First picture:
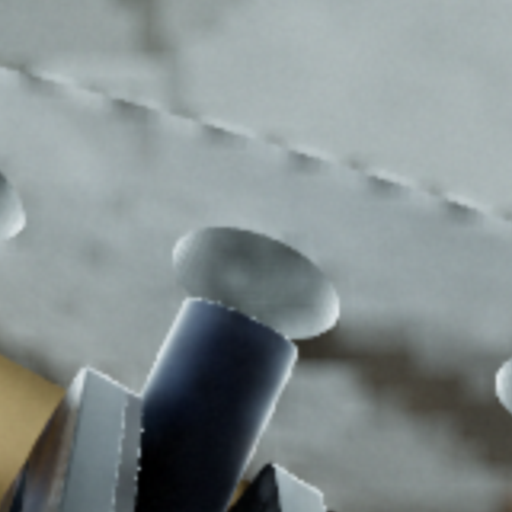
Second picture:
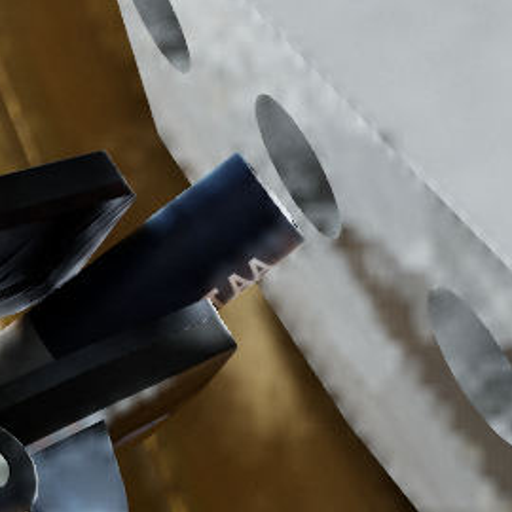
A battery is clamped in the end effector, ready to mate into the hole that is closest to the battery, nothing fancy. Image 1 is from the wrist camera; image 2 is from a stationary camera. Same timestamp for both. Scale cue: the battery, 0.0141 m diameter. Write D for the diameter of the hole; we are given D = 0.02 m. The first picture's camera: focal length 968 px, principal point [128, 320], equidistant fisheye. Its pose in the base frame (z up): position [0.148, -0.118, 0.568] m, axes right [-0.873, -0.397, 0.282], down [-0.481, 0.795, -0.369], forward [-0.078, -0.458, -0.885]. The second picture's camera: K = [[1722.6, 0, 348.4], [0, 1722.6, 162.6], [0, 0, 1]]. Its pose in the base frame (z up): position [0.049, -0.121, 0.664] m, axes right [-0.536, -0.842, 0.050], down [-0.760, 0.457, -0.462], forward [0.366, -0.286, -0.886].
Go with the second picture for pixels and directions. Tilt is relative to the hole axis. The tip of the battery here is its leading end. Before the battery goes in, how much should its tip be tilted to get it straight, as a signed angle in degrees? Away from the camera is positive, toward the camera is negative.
+16°
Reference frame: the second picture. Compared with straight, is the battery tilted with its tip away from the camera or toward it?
It's tilted with its tip toward the camera.
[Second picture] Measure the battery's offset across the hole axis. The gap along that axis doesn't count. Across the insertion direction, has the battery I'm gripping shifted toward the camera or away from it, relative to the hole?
It has shifted away from the camera.
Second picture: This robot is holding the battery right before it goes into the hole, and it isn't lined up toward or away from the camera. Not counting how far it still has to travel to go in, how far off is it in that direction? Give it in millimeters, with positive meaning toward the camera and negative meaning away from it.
-2 mm
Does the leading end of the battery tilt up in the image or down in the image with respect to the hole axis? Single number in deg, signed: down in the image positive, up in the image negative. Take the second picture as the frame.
-9
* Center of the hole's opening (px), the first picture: [254, 286]
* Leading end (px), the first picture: [243, 324]
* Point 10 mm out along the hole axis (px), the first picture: [223, 358]
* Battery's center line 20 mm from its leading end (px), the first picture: [167, 485]
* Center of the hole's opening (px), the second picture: [297, 166]
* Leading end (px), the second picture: [274, 194]
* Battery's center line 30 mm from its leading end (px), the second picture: [80, 343]
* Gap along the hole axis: 4 mm
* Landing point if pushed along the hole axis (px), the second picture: [300, 180]
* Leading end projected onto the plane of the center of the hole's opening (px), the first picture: [254, 297]
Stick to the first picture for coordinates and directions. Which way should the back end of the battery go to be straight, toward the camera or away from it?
Toward the camera, by 19°.
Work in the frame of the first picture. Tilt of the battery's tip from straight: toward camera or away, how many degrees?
Toward, 19°
